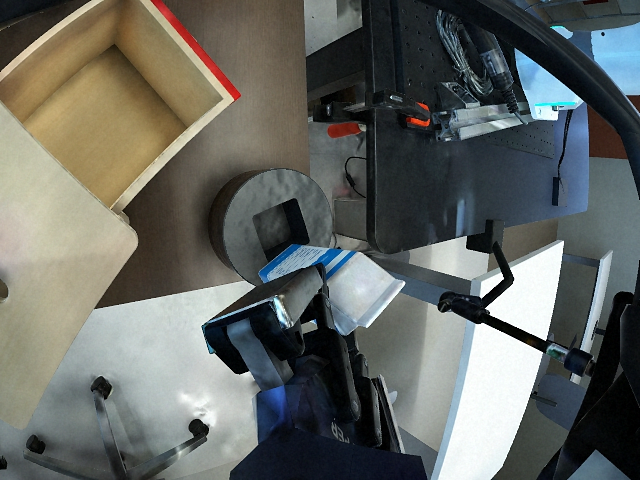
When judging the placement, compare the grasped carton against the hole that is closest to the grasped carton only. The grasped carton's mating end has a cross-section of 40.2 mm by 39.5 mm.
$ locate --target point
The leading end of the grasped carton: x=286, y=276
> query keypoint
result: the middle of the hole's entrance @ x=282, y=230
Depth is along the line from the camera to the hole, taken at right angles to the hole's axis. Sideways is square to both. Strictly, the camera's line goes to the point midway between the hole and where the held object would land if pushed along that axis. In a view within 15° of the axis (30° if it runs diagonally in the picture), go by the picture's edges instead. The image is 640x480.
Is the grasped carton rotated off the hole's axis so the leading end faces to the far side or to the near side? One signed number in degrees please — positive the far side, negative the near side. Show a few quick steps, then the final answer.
If it were straight, the grasped carton would be seen about 32° from end-on
It's seen about 32° from end-on
Its tail end leans 32 - 32 = 0°
Answer: 0
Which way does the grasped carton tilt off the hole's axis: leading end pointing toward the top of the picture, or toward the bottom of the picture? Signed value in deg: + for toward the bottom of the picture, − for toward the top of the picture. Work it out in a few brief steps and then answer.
Leading end at x=286, y=276
50 mm back along its center line: x=325, y=286
If it were straight, that would be at x=321, y=294
The difference has a component of 8.2 px toward the top of the picture
At about 1.47 px/mm, that's 8.2 / 1.47 = 5.6 mm
Its tail end leans asin(5.6 / 50) = 6° that way, so its leading end points toward the bottom of the picture
Answer: 6
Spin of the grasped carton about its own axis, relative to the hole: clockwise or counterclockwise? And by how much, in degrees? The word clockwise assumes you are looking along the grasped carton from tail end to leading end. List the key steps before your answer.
Across its leading end, its midline runs from x=269, y=291 to x=303, y=261
Matched to the hole, that would run from x=267, y=288 to x=305, y=265
So it's rolled about 10° counterclockwise
Answer: 10° counterclockwise
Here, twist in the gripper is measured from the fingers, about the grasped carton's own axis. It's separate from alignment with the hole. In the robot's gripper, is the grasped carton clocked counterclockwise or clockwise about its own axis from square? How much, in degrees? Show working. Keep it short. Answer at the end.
Across its leading end, its midline runs from x=269, y=291 to x=303, y=261
Square in the fingers, that would run from x=269, y=292 to x=303, y=260
So it's rolled about 2° clockwise
Answer: 2° clockwise
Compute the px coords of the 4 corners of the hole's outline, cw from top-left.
x=250, y=216, x=296, y=196, x=310, y=242, x=268, y=264
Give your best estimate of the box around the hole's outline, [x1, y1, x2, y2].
[250, 196, 310, 264]
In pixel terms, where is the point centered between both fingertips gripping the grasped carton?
x=324, y=294
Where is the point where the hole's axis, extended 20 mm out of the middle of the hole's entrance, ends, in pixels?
x=294, y=233
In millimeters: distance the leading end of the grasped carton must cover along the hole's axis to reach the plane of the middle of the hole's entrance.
15.4 mm
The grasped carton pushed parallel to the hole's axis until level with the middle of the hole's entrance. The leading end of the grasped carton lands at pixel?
x=278, y=271
